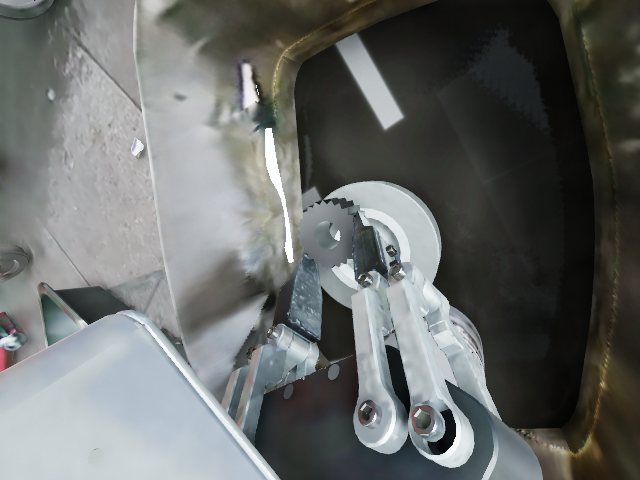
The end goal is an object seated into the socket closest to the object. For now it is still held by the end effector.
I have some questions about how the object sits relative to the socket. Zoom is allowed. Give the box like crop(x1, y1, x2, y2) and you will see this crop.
crop(260, 100, 440, 280)
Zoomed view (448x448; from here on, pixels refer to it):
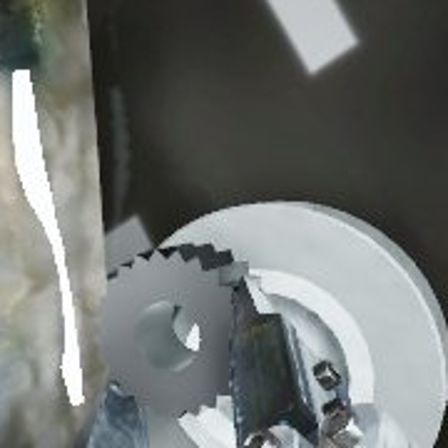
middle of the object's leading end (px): [200, 320]
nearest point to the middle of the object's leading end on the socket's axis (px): [258, 380]
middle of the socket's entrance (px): [261, 377]
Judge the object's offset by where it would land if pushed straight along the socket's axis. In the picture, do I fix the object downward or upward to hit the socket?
Fix it downward in the picture.
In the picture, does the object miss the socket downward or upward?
It misses upward in the picture.
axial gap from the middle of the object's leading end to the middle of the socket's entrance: 2.5 mm
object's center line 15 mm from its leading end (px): [176, 332]
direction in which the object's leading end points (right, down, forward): [0.44, -0.21, 0.87]
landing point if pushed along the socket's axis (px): [204, 318]
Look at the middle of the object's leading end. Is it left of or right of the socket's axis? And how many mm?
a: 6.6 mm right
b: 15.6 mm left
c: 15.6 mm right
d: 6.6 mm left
b
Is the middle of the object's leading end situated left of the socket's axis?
yes
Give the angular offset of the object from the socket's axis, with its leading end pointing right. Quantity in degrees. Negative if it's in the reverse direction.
0
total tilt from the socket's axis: 1°
